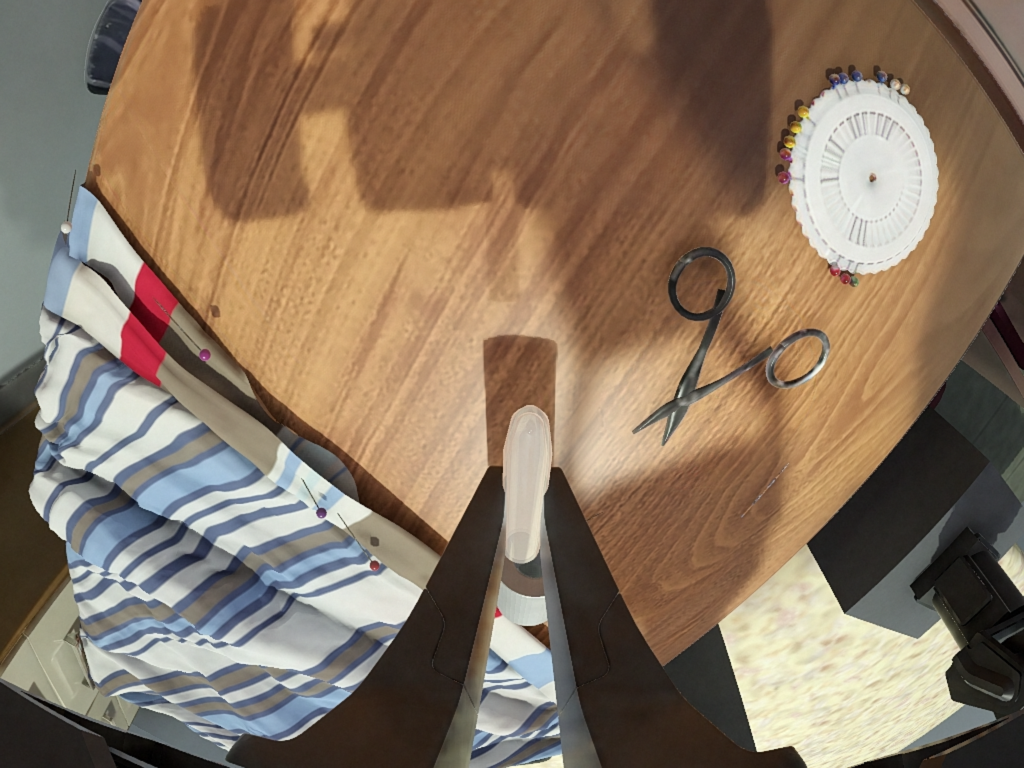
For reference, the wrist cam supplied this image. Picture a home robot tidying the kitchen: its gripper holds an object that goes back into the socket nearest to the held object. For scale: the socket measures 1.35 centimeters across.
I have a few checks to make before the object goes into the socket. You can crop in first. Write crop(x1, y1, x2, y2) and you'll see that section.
crop(460, 460, 610, 610)
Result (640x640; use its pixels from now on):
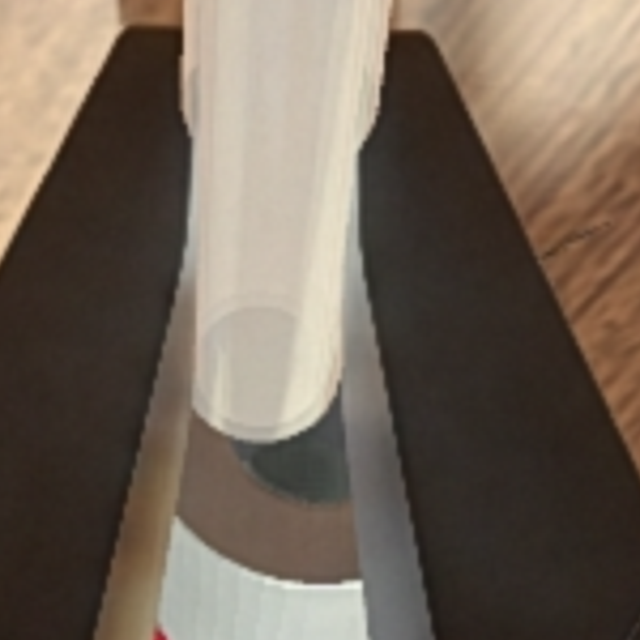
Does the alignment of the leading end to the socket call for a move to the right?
yes
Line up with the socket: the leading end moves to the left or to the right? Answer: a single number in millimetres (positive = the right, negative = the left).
5
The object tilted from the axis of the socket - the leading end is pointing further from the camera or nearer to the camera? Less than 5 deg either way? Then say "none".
none
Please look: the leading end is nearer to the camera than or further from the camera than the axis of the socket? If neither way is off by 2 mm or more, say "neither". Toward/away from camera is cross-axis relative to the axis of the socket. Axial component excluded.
neither
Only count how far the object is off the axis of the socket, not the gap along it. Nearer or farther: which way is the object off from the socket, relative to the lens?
Nearer
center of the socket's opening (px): [320, 413]
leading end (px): [260, 365]
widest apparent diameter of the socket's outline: 191 px
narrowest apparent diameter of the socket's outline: 177 px
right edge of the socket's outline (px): [415, 425]
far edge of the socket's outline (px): [331, 326]
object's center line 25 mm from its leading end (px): [270, 223]
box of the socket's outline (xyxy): [225, 326, 415, 503]
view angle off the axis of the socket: 18 deg
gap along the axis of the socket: 13 mm
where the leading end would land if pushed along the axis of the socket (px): [254, 423]
